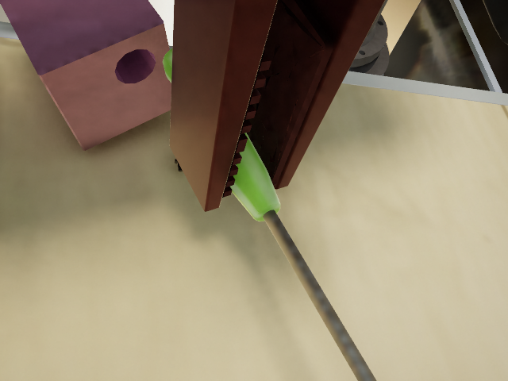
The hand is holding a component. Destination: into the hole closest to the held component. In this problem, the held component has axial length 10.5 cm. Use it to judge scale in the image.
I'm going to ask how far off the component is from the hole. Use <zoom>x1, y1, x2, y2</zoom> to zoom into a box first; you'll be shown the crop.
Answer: <zoom>70, 0, 250, 180</zoom>
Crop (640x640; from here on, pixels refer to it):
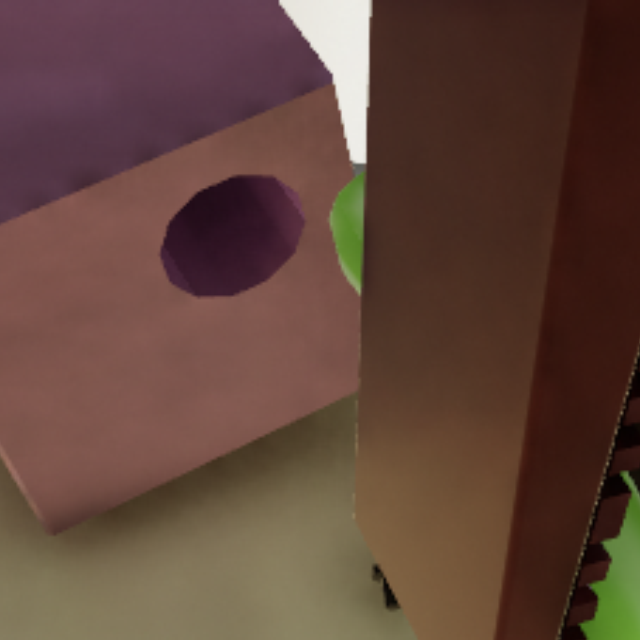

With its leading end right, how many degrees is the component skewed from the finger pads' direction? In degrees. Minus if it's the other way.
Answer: 1

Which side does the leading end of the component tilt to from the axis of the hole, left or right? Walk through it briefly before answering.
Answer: Leading end at (379, 205)
30 mm back along its center line: (537, 474)
If it were straight, that would be at (570, 470)
The difference has a component of 30.3 px left
At about 13.81 px/mm, that's 30.3 / 13.81 = 2.2 mm
Its back end leans asin(2.2 / 30) = 4° that way, so its leading end points right
Answer: Right

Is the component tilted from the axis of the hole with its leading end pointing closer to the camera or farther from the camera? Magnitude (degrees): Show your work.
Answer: If it were straight, the component would be seen about 49° from end-on
It's seen about 45° from end-on
Its back end leans 49 - 45 = 4° closer to the camera, so its leading end points farther from the camera
Answer: Farther, 4 deg

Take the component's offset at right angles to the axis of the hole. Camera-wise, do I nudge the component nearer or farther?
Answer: farther
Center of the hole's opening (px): (234, 238)
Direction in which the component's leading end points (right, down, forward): [-0.45, -0.77, 0.45]
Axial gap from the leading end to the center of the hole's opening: 7.4 mm
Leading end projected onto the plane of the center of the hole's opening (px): (337, 147)
